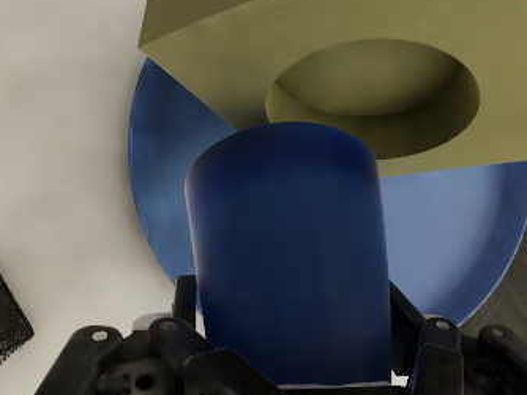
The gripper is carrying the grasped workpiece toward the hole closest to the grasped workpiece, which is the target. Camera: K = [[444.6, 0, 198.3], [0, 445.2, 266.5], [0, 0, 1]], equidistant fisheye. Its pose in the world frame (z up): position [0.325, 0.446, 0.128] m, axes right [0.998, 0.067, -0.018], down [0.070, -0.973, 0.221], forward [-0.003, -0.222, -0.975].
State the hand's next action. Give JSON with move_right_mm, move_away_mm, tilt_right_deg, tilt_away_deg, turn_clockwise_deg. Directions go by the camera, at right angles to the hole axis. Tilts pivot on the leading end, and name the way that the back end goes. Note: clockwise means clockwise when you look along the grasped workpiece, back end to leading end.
{"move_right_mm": 35.3, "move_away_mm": -24.3, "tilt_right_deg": -8, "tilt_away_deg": 9, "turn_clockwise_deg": 0}

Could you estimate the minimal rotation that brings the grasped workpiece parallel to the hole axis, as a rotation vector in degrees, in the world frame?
[11, -2, -4]

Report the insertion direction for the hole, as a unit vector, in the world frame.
[0.00, 0.90, -0.43]

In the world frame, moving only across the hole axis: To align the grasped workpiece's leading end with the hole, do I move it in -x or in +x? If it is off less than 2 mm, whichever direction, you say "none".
+x

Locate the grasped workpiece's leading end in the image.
[282, 186]

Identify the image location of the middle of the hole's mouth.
[374, 111]

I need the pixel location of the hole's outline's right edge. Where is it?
[477, 113]

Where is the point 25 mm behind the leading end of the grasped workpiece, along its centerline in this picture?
[289, 244]

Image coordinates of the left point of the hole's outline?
[266, 115]

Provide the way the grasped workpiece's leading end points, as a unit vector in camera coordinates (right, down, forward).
[-0.02, -0.92, 0.40]

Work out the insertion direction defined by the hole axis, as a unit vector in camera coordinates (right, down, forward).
[0.07, -0.97, 0.22]

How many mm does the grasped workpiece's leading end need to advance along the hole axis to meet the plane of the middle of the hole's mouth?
17.5 mm

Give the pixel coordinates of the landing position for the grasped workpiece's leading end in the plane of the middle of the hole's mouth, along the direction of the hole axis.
[282, 146]

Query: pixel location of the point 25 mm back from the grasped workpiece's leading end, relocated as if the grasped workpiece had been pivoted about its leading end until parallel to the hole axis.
[281, 248]
